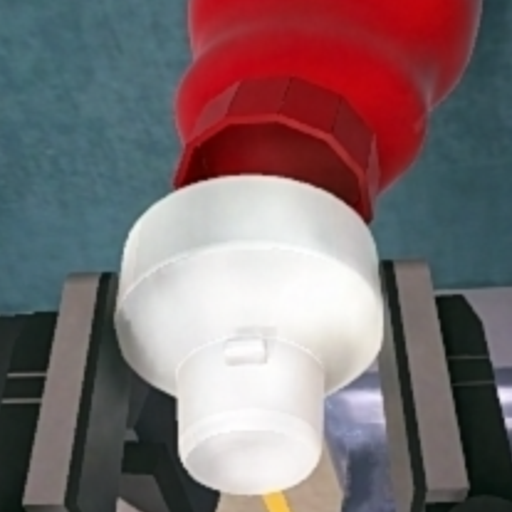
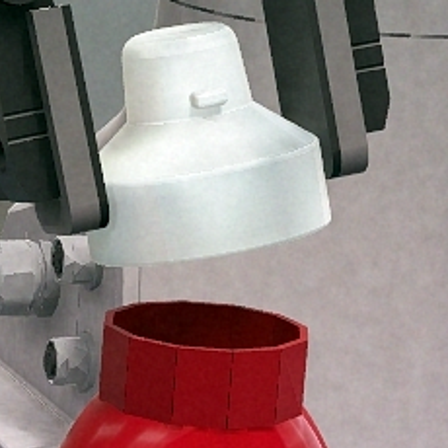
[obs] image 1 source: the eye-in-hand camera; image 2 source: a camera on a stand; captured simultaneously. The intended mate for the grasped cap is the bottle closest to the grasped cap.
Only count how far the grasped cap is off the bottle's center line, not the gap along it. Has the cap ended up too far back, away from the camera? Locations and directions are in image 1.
Yes

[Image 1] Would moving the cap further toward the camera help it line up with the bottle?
Yes

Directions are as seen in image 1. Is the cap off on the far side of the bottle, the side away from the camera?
Yes

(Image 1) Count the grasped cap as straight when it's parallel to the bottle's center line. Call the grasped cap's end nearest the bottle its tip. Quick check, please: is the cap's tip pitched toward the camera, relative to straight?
Yes

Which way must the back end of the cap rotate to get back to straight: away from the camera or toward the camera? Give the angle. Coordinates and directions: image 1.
Toward the camera, 4°

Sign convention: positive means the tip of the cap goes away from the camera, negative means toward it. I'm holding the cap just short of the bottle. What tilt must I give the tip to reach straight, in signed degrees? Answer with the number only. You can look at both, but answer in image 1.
4

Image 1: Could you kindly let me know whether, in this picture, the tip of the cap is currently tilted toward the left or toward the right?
The tip is tilted toward the left.

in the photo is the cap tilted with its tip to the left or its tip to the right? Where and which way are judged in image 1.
left
